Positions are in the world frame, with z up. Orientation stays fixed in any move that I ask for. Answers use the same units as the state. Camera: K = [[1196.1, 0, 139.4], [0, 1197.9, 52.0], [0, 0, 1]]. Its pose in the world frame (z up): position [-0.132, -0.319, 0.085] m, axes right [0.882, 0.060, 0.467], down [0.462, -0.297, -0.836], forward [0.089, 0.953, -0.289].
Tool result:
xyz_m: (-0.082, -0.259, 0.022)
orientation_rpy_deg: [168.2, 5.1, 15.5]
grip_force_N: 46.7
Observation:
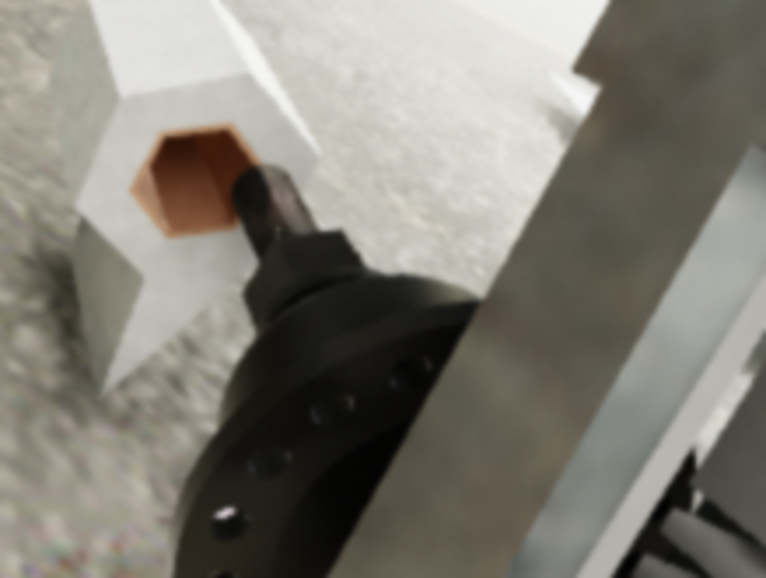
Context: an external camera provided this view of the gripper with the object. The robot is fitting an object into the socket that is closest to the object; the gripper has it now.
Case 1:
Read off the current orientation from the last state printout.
[168.2, 5.1, 15.5]
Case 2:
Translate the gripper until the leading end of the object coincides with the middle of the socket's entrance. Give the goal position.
(-0.089, -0.259, 0.019)
